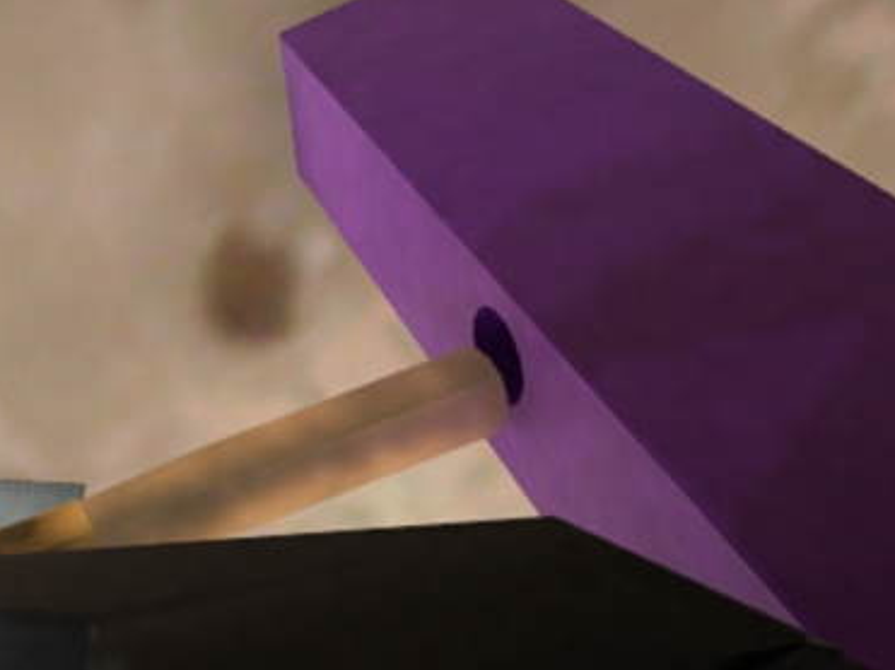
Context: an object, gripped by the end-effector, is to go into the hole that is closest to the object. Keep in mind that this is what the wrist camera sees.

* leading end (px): (474, 391)
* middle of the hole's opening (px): (497, 356)
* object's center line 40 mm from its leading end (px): (153, 516)
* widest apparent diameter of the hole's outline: 104 px
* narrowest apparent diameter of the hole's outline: 41 px
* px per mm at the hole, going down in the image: 8.8
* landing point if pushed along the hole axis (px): (504, 381)
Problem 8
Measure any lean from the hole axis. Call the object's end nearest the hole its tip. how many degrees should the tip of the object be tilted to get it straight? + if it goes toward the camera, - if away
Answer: +15°
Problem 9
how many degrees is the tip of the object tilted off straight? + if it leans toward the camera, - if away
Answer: -15°
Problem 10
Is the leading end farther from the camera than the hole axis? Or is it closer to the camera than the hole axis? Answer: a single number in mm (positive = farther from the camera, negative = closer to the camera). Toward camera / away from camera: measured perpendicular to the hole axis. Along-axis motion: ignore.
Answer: 0.0
